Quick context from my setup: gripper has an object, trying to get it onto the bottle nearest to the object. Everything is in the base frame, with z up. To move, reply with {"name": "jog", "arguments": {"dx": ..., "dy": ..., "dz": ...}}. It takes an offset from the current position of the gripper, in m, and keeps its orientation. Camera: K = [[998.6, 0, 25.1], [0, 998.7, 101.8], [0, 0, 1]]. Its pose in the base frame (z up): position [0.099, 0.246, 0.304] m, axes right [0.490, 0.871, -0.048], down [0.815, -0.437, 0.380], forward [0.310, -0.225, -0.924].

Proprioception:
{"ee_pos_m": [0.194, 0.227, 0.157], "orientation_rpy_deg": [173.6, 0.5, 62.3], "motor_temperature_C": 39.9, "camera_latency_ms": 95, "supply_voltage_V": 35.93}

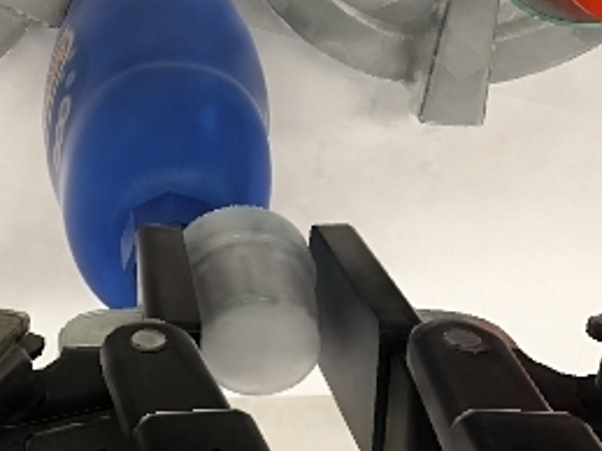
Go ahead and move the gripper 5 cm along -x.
{"name": "jog", "arguments": {"dx": -0.050, "dy": 0.000, "dz": 0.000}}
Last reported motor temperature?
39.9 C
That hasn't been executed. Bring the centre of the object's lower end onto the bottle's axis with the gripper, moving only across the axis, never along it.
{"name": "jog", "arguments": {"dx": -0.002, "dy": -0.010, "dz": 0.000}}
